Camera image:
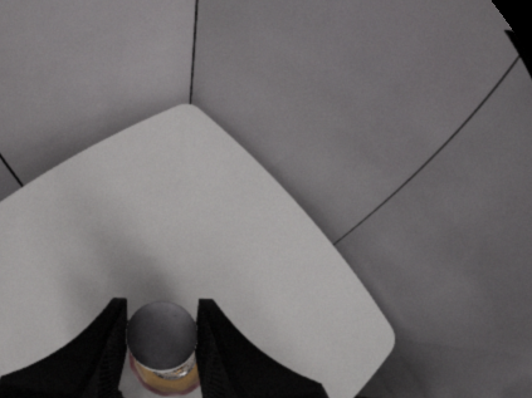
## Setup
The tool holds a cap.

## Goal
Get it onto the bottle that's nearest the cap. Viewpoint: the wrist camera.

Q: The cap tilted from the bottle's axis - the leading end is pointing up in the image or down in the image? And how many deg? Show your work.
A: Leading end at (162, 339)
10 mm back along its center line: (161, 335)
If it were straight, that would be at (161, 338)
The difference has a component of 3.2 px up in the image
At about 2.34 px/mm, that's 3.2 / 2.34 = 1.4 mm
Its rear end leans asin(1.4 / 10) = 8° that way, so its leading end points down in the image
Final answer: down, 8°
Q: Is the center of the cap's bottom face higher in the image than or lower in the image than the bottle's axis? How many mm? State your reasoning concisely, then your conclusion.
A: Leading end at (162, 339), bottle at (171, 353)
Gap along the axis ≈ 26.2 mm
Pushed straight on, it lands at (163, 342)
Its miss has a component of 10.7 px up in the image
Scale that way ≈ 1.81 px/mm
Offset = 10.7 / 1.81 = 5.9 mm
Final answer: higher, 5.9 mm
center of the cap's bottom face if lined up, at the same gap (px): (172, 352)
